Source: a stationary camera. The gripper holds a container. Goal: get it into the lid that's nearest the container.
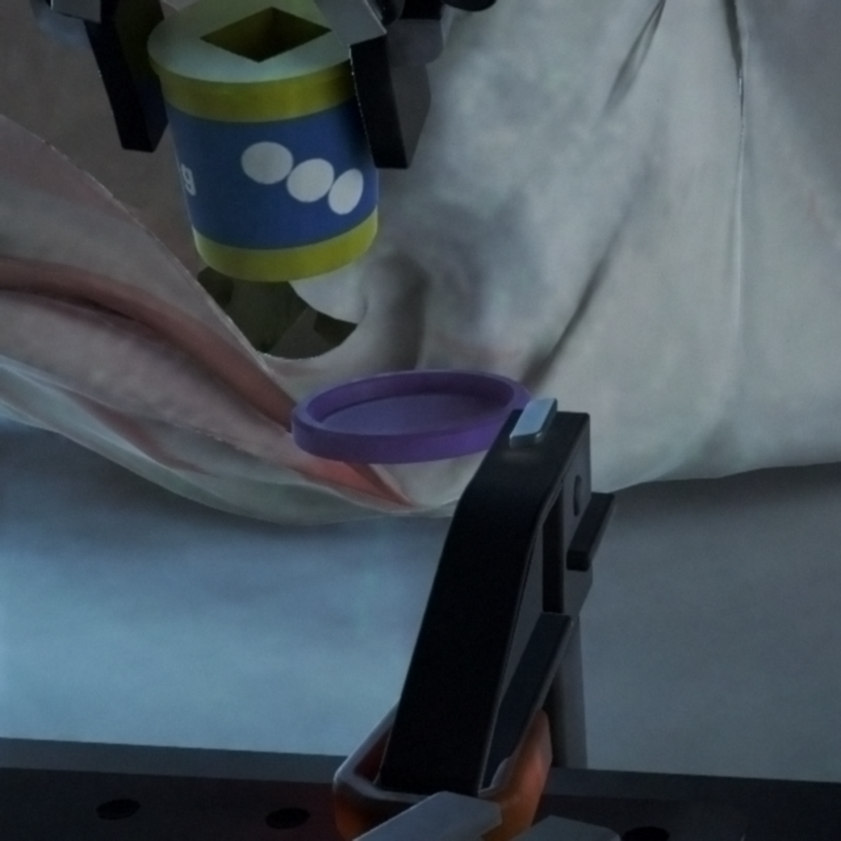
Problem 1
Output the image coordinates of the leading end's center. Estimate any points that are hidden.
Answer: (287, 240)

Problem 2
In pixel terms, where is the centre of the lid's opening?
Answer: (410, 400)

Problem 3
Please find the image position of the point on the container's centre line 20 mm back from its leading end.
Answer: (277, 155)

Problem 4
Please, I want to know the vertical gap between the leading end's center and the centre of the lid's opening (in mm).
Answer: 38

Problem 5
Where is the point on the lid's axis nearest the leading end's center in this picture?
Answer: (396, 230)

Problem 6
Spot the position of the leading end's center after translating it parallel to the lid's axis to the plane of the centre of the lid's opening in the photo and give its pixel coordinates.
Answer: (302, 411)

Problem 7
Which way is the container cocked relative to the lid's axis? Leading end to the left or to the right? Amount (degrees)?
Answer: 1° right

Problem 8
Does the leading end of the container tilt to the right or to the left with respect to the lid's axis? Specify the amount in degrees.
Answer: 1° right

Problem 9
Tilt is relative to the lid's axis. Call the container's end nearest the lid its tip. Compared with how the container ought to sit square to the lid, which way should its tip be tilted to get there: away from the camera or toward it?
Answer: Toward it

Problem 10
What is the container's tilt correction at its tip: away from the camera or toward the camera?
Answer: The tip needs 15° toward the camera.

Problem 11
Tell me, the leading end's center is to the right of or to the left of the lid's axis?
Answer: left

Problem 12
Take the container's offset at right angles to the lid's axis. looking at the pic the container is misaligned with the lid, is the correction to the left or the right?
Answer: to the right
